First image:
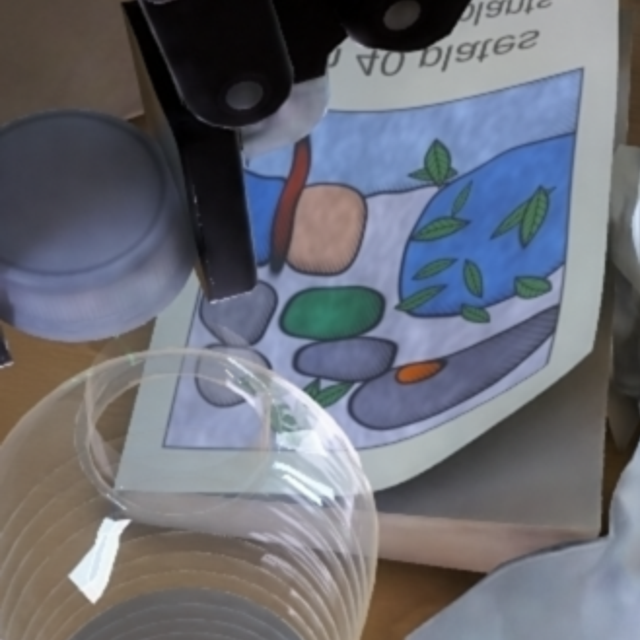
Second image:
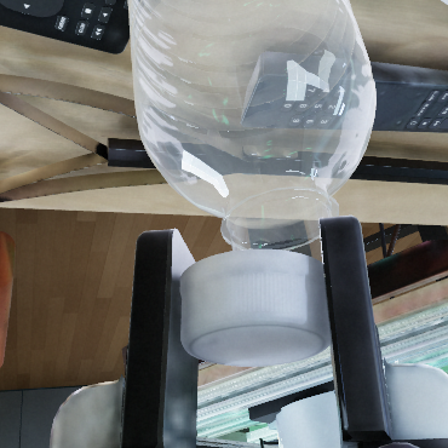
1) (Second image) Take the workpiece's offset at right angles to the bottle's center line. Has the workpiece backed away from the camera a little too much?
No
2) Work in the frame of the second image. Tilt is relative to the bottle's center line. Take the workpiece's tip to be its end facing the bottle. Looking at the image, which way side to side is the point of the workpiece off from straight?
Right
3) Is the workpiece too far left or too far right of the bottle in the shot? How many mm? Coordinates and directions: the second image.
Left, 7.1 mm
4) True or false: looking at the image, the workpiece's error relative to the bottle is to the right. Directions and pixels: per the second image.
False
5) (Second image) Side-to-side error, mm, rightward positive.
-7.1 mm
